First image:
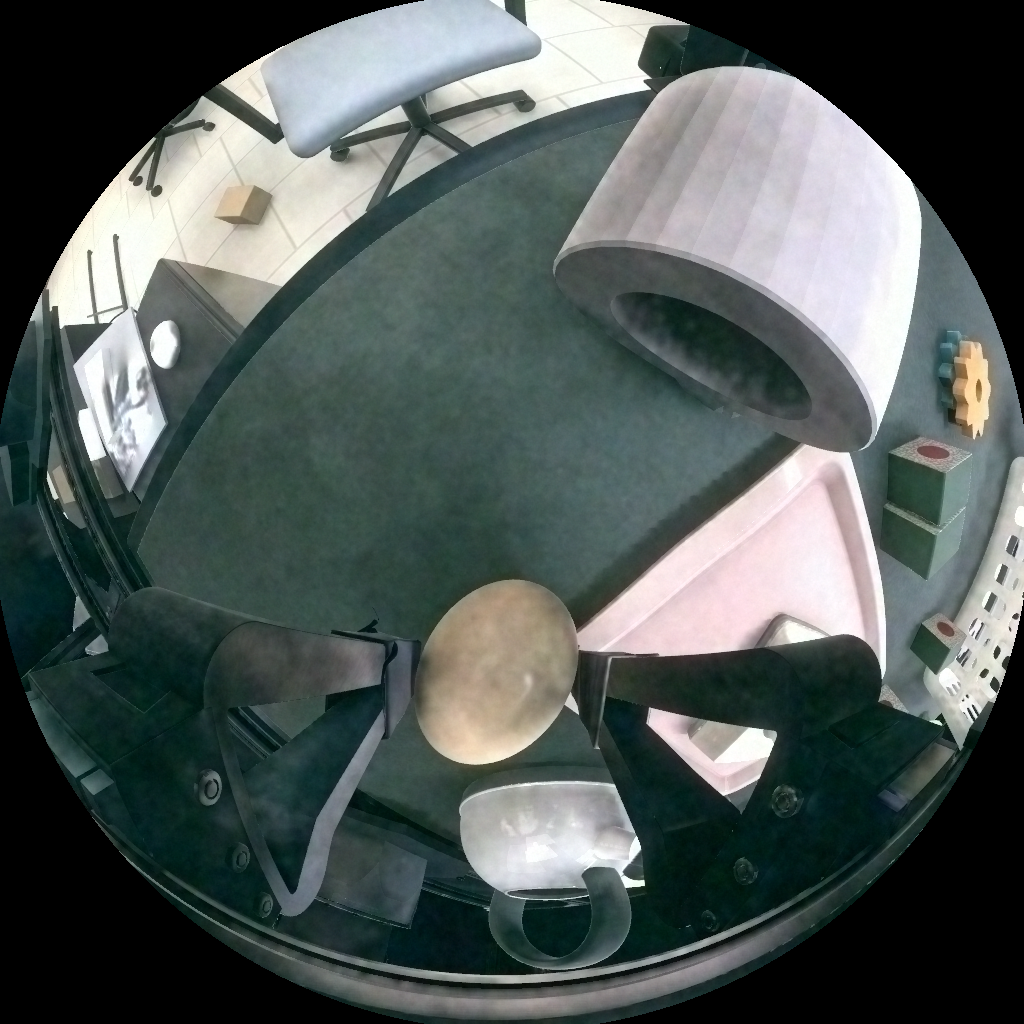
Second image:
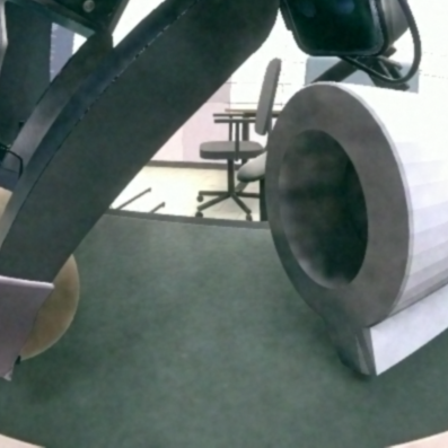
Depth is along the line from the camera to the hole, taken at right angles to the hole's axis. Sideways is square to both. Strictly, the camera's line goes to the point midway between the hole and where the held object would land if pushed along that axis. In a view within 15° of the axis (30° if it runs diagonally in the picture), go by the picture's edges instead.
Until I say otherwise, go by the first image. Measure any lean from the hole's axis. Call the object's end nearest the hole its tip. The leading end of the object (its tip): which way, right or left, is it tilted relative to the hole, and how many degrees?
Left, 5°
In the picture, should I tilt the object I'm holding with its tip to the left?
No
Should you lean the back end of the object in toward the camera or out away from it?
away
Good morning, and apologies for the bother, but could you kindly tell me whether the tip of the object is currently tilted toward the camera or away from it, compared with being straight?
Away
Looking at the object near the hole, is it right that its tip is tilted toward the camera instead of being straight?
No
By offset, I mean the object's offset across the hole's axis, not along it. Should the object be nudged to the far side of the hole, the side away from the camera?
No
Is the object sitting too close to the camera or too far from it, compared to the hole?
Too far
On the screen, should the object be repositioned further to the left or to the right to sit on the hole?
It should be repositioned further to the right.
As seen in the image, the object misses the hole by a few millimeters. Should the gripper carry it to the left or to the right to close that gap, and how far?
To the right, 7.3 mm
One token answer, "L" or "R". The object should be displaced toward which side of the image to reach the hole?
R
